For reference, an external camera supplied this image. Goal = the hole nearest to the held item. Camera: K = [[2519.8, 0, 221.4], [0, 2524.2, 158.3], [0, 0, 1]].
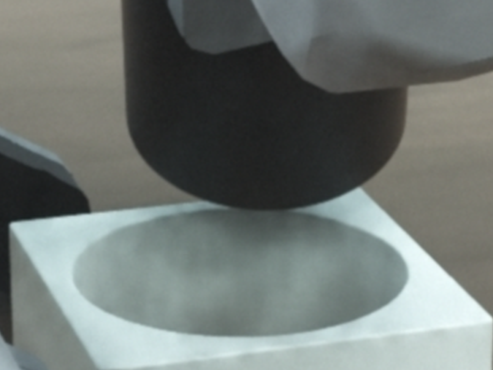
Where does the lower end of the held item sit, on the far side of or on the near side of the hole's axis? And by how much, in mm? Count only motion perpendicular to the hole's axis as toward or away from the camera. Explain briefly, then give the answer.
Leading end at (266, 113), hole at (240, 268)
Gap along the axis ≈ 12.6 mm
Pushed straight in, it lands at (265, 204)
Its miss has a component of 63.7 px to the far side
Scale that way ≈ 2.91 px/mm
Offset = 63.7 / 2.91 = 21.9 mm
So: Far side, 21.9 mm

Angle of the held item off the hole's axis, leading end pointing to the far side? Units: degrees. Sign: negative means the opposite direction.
25

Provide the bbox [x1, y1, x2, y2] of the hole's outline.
[71, 209, 407, 336]

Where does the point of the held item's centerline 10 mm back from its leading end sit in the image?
(266, 55)

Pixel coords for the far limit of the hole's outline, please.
(240, 208)

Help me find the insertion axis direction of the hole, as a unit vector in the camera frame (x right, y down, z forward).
[0.00, 0.94, 0.34]

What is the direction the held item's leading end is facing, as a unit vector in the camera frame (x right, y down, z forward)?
[0.01, 0.71, 0.70]

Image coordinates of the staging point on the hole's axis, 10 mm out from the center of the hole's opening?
(240, 191)

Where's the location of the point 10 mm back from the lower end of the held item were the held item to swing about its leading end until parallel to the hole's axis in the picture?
(266, 38)

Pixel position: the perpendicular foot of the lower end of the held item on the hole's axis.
(240, 171)
